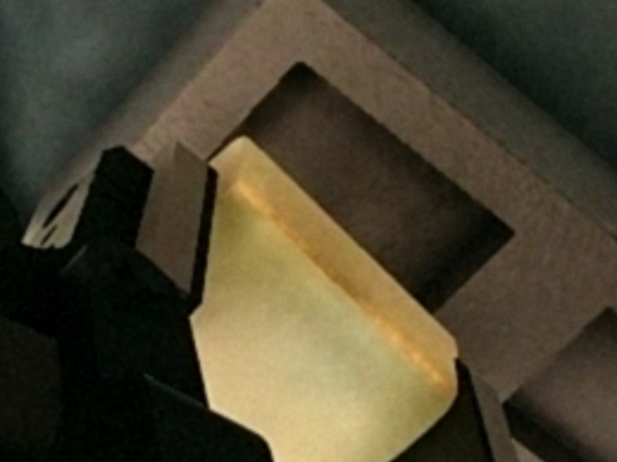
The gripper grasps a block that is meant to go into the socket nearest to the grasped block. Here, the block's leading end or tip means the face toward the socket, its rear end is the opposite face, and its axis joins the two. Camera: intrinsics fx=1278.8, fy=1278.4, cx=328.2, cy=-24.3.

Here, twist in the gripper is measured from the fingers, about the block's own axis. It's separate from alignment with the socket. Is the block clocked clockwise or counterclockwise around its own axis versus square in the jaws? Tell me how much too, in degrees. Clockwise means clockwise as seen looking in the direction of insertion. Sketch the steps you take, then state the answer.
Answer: Across its leading end, its midline runs from (178, 186) to (387, 384)
Square in the fingers, that would run from (167, 197) to (398, 375)
So it's rolled about 6° clockwise
=> clockwise, 6°
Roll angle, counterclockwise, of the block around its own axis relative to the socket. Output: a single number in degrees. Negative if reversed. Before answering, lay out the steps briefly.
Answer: Across its leading end, its midline runs from (178, 186) to (387, 384)
Matched to the socket, that would run from (167, 198) to (398, 374)
So it's rolled about 6° clockwise
=> -6
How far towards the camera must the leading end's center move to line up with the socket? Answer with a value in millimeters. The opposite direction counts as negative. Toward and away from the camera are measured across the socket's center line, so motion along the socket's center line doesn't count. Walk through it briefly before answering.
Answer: Leading end at (285, 288), socket at (349, 210)
Gap along the axis ≈ 22.5 mm
Pushed straight in, it lands at (292, 207)
Its miss has a component of 0.7 px closer to the camera
Scale that way ≈ 5.89 px/mm
Offset = 0.7 / 5.89 = 0.1 mm
=> -0.1
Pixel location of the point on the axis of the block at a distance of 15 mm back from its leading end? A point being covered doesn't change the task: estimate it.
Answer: (279, 352)
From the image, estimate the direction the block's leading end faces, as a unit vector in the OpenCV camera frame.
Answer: [0.02, -0.30, 0.95]
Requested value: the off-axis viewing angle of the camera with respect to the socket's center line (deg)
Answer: 29°
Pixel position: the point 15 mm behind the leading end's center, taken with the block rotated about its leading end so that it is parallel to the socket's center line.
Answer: (279, 354)
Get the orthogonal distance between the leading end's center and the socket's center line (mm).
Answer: 8.6 mm
